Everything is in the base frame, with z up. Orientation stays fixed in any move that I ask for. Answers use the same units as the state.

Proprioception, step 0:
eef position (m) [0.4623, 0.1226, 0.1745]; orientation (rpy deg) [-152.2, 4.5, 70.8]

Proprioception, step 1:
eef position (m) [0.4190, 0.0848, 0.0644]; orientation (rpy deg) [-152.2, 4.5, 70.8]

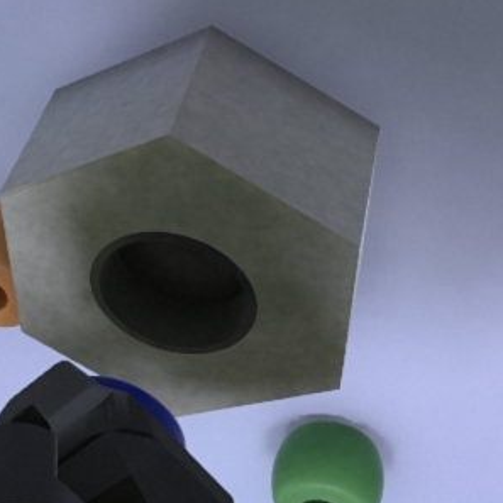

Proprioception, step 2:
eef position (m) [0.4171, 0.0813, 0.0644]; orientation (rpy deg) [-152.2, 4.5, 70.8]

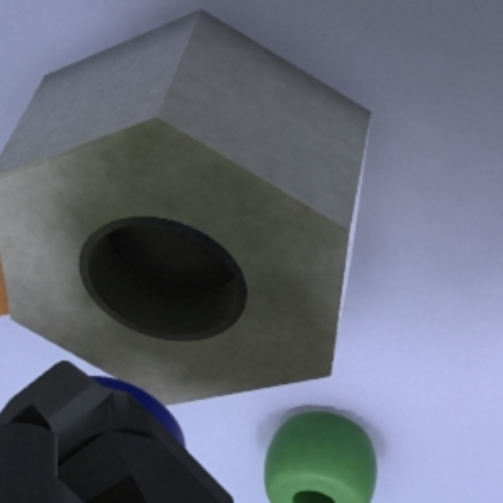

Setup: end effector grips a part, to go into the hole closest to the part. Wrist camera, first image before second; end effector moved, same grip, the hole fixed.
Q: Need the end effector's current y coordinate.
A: 0.0813 m
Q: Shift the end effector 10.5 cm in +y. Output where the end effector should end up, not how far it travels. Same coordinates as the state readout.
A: [0.4171, 0.1863, 0.0644]
